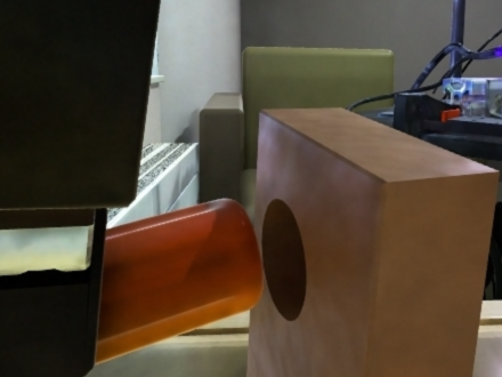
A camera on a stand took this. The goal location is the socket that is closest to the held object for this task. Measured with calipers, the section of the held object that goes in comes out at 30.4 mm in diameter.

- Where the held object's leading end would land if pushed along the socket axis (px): [275, 244]
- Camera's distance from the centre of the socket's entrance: 14.8 cm

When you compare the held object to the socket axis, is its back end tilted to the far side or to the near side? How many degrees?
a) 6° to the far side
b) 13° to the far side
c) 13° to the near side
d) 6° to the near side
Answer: a

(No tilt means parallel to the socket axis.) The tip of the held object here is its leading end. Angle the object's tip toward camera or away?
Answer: away
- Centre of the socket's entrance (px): [281, 258]
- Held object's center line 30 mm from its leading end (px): [137, 281]

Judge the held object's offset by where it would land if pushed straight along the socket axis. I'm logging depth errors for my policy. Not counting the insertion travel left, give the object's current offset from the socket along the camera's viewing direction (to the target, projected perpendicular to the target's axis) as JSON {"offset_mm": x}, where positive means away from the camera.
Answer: {"offset_mm": 4.0}

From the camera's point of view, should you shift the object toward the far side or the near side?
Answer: The near side
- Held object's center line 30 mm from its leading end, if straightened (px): [135, 264]
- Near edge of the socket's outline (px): [305, 255]
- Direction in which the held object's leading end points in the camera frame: [0.90, -0.18, 0.39]
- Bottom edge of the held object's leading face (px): [262, 298]
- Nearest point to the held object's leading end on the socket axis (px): [256, 262]
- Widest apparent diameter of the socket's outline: 123 px
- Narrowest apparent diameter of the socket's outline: 42 px
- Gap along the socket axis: 7.2 mm
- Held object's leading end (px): [250, 247]
